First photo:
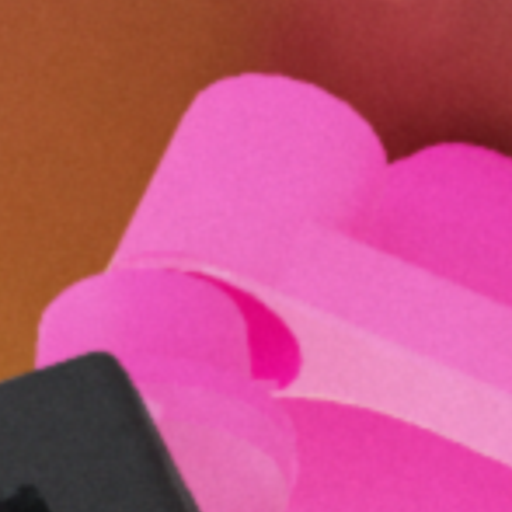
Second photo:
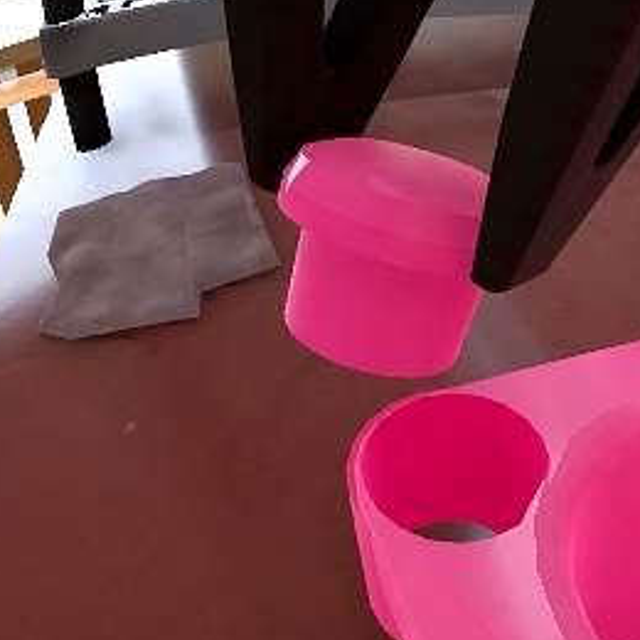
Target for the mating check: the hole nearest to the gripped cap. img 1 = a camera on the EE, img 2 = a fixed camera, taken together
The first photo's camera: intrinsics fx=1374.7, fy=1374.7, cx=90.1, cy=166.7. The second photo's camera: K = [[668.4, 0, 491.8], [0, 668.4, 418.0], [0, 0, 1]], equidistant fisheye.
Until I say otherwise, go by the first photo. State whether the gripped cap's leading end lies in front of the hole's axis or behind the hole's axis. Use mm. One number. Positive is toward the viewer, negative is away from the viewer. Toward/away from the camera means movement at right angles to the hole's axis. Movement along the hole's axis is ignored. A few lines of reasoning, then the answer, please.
The first photo: leading end at (142, 336), hole at (204, 334)
The second photo: leading end at (371, 330), hole at (456, 461)
Let g be the gap along the axis, d the offset away from the first photo's camera, and s the offset to the right in the first photo
s ≈ -6.3 mm
In the first photo it looks 2.8 mm out along the axis: 0.84 g + 0.54 d + 0.01 s = 2.8
In the second photo it looks 15.8 mm out along the axis: 0.63 g - 0.72 d + 0.29 s = 15.8
Solving: g = 12.3 mm, d = -13.8 mm
Answer: +13.8

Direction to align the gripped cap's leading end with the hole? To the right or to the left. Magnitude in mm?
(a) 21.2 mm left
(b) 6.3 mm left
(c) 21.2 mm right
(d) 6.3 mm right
d

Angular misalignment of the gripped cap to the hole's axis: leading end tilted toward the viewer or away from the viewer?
Away
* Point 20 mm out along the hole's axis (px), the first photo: (143, 475)
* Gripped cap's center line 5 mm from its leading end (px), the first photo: (143, 374)
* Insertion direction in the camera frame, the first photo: [0.39, -0.71, 0.59]
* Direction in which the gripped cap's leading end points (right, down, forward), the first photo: [0.01, -0.70, 0.71]
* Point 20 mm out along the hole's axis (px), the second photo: (460, 340)
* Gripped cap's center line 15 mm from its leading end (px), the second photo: (405, 216)
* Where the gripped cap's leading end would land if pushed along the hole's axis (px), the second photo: (377, 399)
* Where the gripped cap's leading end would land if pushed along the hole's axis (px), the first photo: (181, 250)

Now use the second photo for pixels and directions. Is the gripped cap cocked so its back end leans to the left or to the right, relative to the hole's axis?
Right
